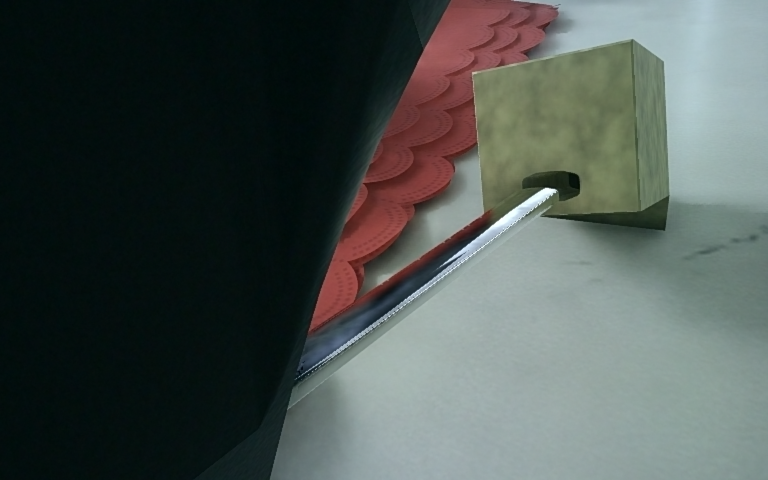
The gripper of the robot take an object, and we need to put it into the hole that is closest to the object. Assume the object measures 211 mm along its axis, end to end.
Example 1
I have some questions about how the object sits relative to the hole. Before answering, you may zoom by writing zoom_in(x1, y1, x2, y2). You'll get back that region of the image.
zoom_in(450, 140, 590, 280)
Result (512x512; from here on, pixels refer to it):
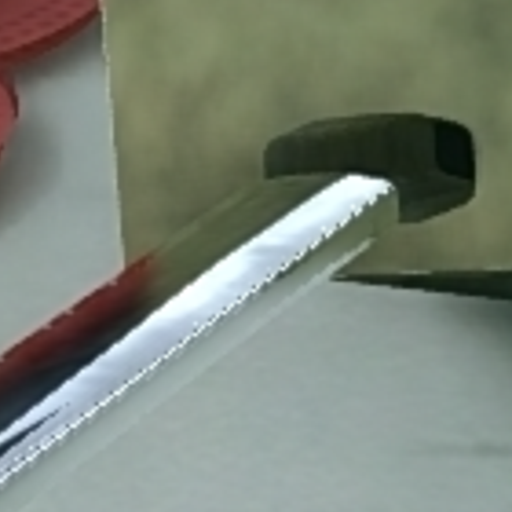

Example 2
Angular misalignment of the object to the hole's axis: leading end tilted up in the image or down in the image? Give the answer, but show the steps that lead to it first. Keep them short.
Leading end at (330, 196)
30 mm back along its center line: (111, 350)
If it were straight, that would be at (140, 242)
The difference has a component of 100.5 px down in the image
At about 18.6 px/mm, that's 100.5 / 18.6 = 5.4 mm
Its tail end leans asin(5.4 / 30) = 10° that way, so its leading end points up in the image
So: up

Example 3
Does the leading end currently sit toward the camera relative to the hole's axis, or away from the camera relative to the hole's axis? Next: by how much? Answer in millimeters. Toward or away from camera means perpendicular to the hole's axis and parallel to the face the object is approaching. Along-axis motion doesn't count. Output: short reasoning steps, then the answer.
Leading end at (330, 196), hole at (367, 170)
Gap along the axis ≈ 3.9 mm
Pushed straight in, it lands at (350, 191)
Its miss has a component of 21.0 px away from the camera
Scale that way ≈ 14.92 px/mm
Offset = 21.0 / 14.92 = 1.4 mm
So: 1.4 mm away

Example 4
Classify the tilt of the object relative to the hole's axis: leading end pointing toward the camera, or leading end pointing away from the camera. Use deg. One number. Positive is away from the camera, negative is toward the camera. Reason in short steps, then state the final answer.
Leading end at (330, 196)
30 mm back along its center line: (111, 350)
If it were straight, that would be at (140, 242)
The difference has a component of 57.9 px away from the camera
At about 17.1 px/mm, that's 57.9 / 17.1 = 3.4 mm
Its tail end leans asin(3.4 / 30) = 7° that way, so its leading end points toward the camera
So: -7

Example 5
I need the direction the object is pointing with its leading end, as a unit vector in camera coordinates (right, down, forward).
[0.60, -0.34, 0.72]

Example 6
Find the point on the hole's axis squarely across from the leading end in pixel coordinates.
(347, 175)
